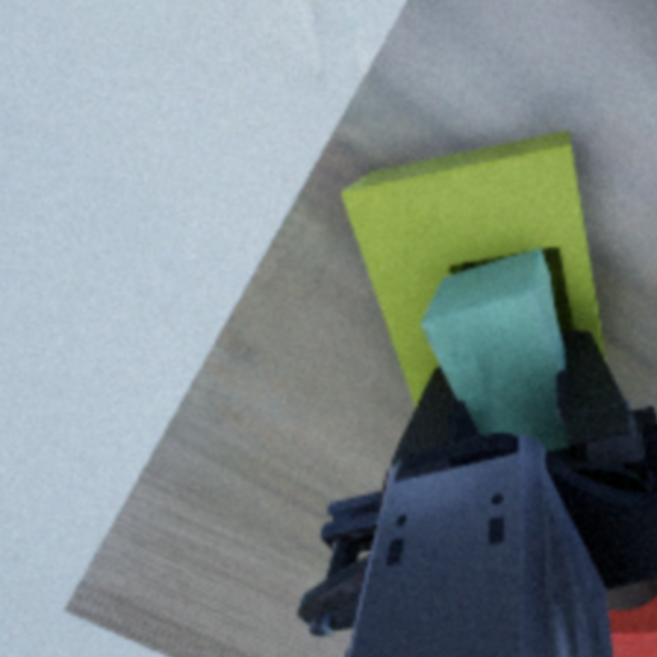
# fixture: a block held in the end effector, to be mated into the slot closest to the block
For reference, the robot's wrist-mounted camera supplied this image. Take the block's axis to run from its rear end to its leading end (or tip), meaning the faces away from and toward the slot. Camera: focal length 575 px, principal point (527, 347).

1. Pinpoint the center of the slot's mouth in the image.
(525, 355)
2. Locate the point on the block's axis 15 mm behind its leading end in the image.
(523, 380)
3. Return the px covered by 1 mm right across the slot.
3.3
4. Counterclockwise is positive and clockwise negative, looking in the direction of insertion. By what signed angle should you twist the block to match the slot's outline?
-8°
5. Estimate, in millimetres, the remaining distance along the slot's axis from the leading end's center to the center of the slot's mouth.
3 mm
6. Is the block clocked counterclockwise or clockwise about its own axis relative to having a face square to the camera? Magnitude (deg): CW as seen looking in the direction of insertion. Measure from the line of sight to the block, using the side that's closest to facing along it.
25° counterclockwise
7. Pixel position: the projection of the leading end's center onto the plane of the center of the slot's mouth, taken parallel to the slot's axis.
(527, 350)
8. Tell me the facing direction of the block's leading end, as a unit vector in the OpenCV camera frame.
[0.06, -0.48, 0.87]
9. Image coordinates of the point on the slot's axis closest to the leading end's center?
(525, 359)
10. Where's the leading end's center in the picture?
(527, 354)
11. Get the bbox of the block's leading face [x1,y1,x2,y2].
[442, 245, 602, 443]
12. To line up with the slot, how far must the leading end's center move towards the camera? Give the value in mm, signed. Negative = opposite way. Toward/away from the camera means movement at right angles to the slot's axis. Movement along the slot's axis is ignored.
-2
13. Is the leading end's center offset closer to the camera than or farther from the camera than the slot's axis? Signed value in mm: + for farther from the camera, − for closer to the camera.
-2
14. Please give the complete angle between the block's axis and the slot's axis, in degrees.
2
